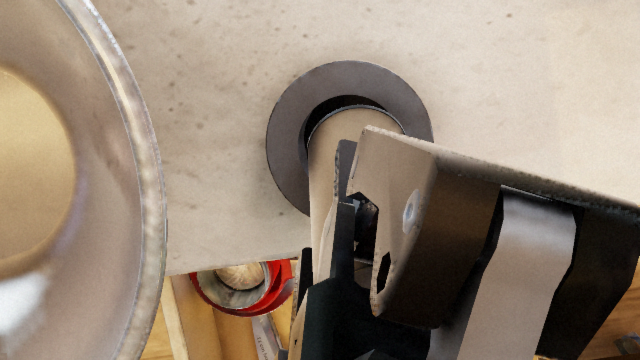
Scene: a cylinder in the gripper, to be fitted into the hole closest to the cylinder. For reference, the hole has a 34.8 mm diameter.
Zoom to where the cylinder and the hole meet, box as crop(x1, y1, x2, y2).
crop(270, 10, 460, 200)
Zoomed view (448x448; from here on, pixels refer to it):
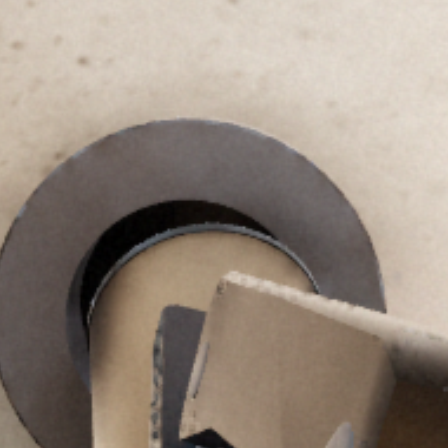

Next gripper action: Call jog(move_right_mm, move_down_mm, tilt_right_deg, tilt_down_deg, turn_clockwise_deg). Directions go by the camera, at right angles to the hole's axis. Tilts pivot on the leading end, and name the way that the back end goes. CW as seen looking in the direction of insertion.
jog(-3.0, -0.3, -7, -21, 0)
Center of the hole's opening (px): (185, 320)
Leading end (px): (205, 330)
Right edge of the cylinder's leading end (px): (323, 324)
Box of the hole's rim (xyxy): [65, 199, 307, 438]
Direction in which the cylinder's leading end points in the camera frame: [-0.04, -0.52, 0.85]
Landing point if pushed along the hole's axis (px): (206, 323)
